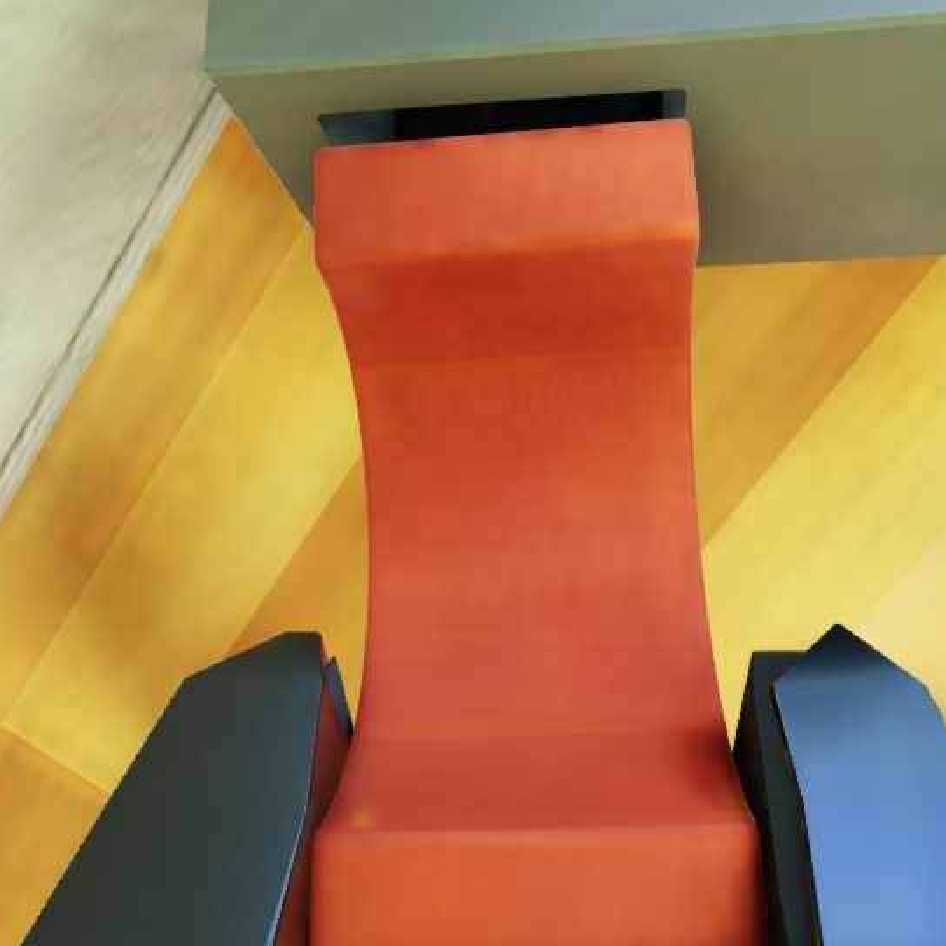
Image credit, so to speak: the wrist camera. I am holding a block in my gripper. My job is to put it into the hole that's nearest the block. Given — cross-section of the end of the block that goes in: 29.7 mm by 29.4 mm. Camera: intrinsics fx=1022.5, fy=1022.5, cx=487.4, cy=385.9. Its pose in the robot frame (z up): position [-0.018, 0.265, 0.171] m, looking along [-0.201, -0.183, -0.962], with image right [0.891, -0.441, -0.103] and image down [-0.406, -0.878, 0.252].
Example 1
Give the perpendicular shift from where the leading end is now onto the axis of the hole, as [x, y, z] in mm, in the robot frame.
[-0.5, -1.3, -2.3]
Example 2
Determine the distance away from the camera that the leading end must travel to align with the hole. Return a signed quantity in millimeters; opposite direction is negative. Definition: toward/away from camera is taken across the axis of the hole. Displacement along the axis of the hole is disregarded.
2.7
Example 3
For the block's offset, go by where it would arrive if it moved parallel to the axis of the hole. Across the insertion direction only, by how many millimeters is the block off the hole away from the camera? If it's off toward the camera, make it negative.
-2.7 mm
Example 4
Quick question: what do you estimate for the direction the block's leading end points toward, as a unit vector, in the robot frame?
[0.30, 0.81, -0.50]
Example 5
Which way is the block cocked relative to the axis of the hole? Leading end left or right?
left
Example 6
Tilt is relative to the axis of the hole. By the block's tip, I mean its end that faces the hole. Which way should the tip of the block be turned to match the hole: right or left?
Right
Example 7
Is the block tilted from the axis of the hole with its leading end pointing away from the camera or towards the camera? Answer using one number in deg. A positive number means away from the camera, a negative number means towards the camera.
-0.6
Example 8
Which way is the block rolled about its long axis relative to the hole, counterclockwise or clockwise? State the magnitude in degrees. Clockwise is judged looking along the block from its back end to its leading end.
clockwise, 1.5°
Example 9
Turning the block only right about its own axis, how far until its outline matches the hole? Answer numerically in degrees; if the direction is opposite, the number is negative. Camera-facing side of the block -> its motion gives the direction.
-1.5
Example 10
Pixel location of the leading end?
(512, 207)
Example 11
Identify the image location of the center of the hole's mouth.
(515, 187)
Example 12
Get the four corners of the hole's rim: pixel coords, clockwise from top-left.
(314, 114), (687, 88), (670, 243), (392, 258)
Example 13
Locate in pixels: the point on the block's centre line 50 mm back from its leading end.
(539, 788)
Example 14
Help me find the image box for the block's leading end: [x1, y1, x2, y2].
[312, 111, 689, 277]
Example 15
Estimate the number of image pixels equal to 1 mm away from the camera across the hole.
4.9
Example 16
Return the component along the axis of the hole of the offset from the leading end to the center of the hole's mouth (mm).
3.4 mm
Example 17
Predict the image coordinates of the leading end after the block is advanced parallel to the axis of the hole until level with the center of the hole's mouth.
(511, 173)
